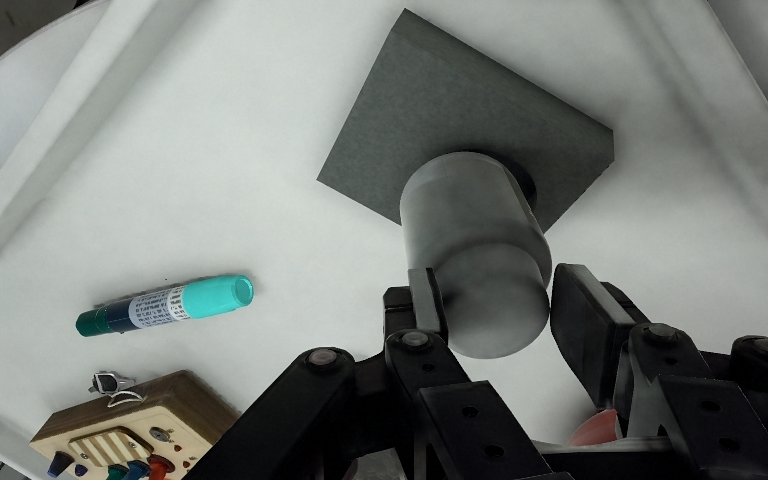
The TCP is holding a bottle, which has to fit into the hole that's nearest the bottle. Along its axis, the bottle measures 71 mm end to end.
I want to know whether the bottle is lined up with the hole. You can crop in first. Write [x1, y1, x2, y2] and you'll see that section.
[300, 60, 620, 380]
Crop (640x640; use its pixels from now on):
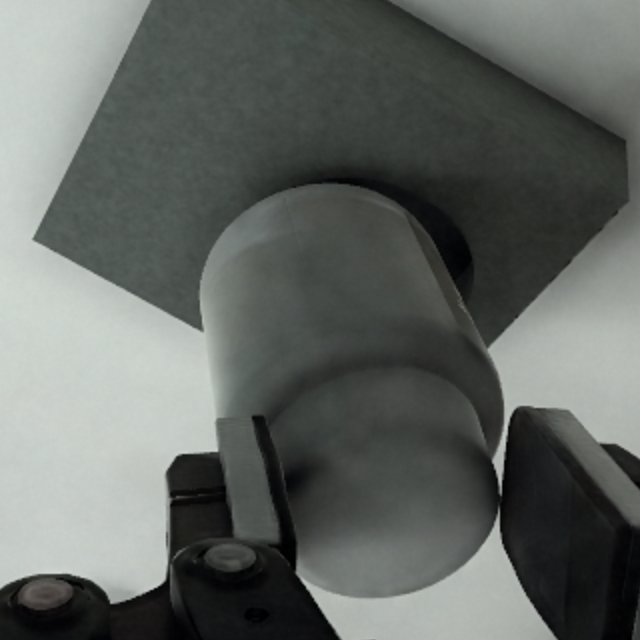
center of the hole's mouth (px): (353, 271)
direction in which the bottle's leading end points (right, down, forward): [-0.03, -0.49, 0.87]
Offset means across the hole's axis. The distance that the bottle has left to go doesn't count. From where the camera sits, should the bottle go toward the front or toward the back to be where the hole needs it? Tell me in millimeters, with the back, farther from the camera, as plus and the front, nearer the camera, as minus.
+2.7 mm
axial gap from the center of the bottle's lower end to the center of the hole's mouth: 10.3 mm
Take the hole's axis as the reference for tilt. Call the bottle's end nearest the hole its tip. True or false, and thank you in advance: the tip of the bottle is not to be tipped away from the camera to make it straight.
True
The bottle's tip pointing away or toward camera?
away
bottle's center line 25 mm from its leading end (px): (338, 348)
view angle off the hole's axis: 37°
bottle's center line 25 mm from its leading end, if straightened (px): (293, 371)
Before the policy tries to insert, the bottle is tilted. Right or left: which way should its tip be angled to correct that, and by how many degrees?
Right, 15 degrees
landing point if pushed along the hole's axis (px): (325, 252)
